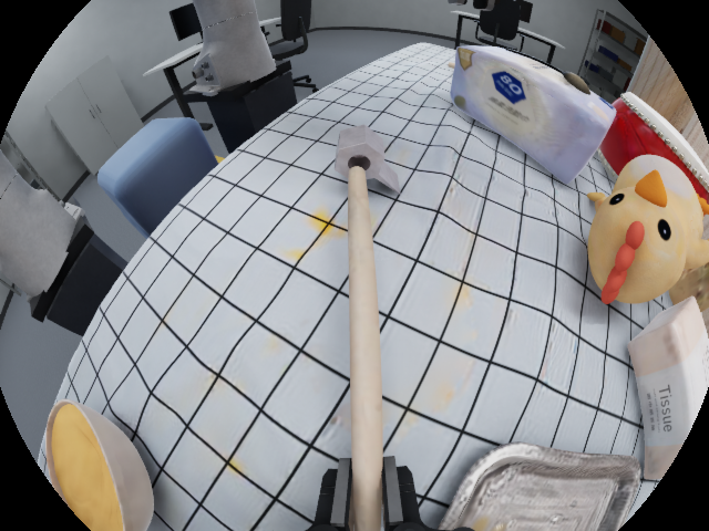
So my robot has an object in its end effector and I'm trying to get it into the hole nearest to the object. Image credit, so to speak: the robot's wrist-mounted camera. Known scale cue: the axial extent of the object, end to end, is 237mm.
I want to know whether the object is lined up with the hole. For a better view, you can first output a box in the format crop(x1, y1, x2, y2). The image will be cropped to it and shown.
crop(300, 140, 420, 260)
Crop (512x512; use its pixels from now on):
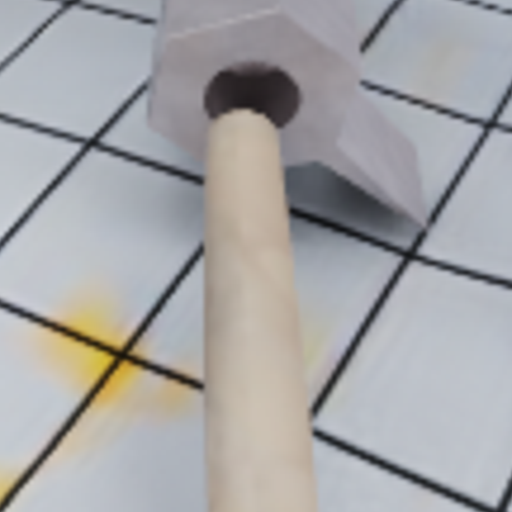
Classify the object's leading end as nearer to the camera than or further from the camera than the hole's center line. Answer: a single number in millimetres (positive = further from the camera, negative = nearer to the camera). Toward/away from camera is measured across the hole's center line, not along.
-4.1
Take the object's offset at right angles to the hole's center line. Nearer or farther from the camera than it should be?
nearer
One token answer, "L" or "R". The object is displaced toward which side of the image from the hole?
L
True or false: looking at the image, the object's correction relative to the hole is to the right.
True
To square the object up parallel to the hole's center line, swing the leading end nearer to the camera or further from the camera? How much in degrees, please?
0 degrees
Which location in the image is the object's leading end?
(242,133)
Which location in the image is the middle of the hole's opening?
(252,100)
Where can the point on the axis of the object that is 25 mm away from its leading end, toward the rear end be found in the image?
(246,236)
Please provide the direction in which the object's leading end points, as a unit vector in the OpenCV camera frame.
[-0.02, -0.87, 0.49]
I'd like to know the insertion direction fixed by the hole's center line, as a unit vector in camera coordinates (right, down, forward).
[0.00, -0.87, 0.50]
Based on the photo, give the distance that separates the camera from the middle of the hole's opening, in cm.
20.4 cm
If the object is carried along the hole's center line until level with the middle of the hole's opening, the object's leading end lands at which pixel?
(241,82)
